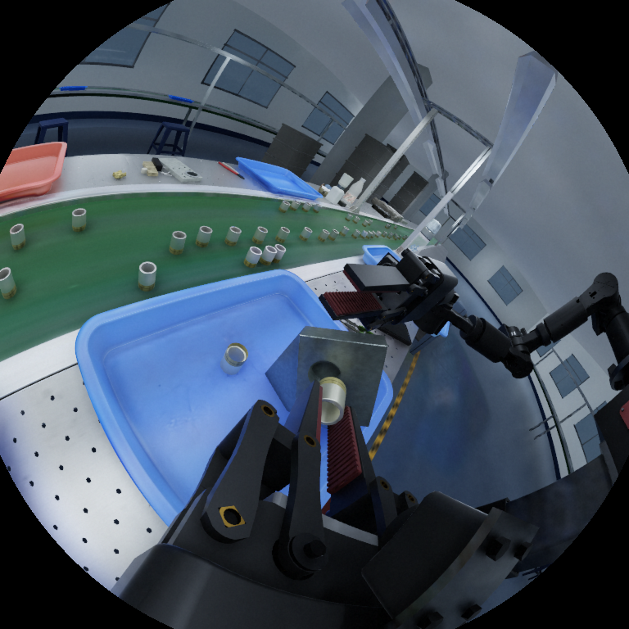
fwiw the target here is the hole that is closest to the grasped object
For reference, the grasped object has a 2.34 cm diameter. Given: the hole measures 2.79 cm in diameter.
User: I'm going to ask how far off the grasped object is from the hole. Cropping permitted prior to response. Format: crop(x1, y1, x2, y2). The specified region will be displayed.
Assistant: crop(290, 340, 390, 440)
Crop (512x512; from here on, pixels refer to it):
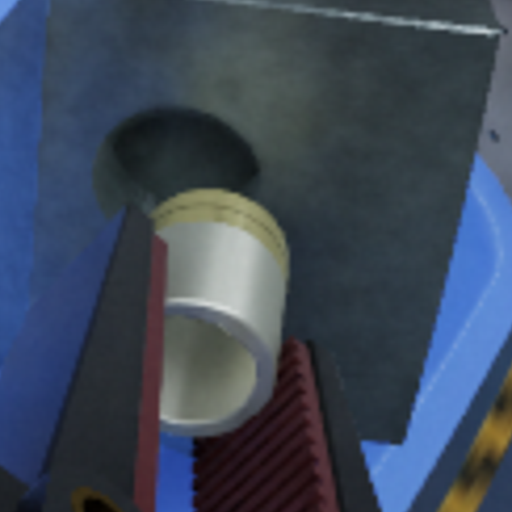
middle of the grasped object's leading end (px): x=211, y=255
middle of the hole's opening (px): x=176, y=183
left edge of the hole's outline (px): x=92, y=165
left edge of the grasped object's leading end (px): x=137, y=238
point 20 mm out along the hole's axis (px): x=159, y=246
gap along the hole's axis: 15.9 mm
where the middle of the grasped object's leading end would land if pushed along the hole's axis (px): x=221, y=204
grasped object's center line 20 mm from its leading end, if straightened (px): x=197, y=329
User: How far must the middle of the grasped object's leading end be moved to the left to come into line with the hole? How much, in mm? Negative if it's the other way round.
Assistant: 7.9
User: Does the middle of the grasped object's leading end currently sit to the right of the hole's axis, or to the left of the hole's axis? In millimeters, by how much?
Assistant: 7.9 mm right
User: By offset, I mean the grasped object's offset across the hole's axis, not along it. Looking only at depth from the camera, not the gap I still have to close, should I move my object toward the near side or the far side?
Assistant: Toward the near side.
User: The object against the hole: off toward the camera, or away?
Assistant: away
